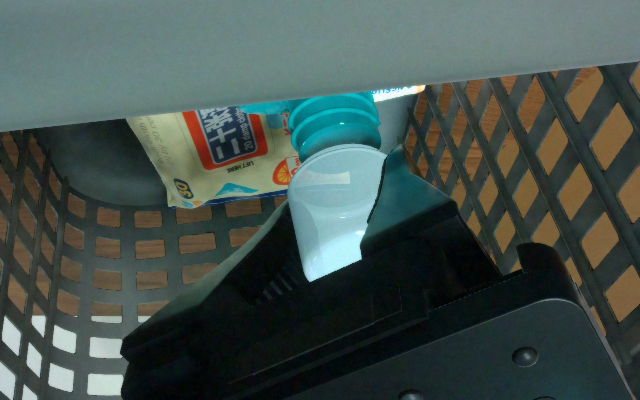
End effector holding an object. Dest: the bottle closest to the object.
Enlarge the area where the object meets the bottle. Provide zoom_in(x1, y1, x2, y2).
zoom_in(220, 70, 440, 290)
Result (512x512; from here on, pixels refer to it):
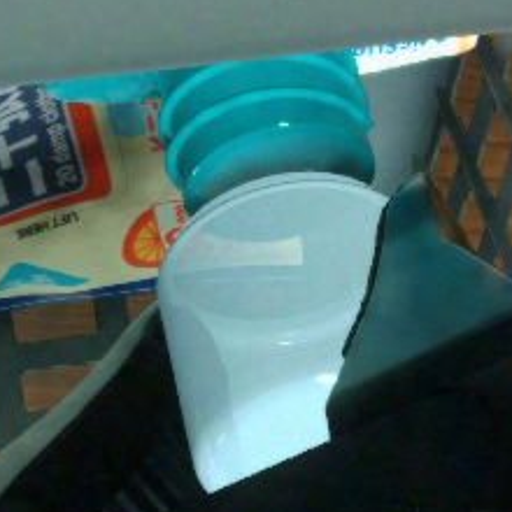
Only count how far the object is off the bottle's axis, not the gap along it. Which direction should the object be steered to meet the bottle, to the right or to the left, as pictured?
It should be steered to the right.
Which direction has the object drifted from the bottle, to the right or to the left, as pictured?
It has drifted to the left.
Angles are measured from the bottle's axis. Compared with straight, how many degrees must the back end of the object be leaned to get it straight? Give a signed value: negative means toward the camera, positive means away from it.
+6°
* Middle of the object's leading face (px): [283, 250]
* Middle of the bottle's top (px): [281, 191]
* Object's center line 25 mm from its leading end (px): [322, 408]
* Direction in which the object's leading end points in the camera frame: [-0.17, -0.79, 0.60]
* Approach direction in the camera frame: [-0.18, -0.84, 0.51]
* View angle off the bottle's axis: 56°
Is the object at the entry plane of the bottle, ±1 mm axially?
No
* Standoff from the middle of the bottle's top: 9.0 mm
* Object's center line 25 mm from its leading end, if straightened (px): [324, 417]
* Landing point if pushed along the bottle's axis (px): [269, 194]
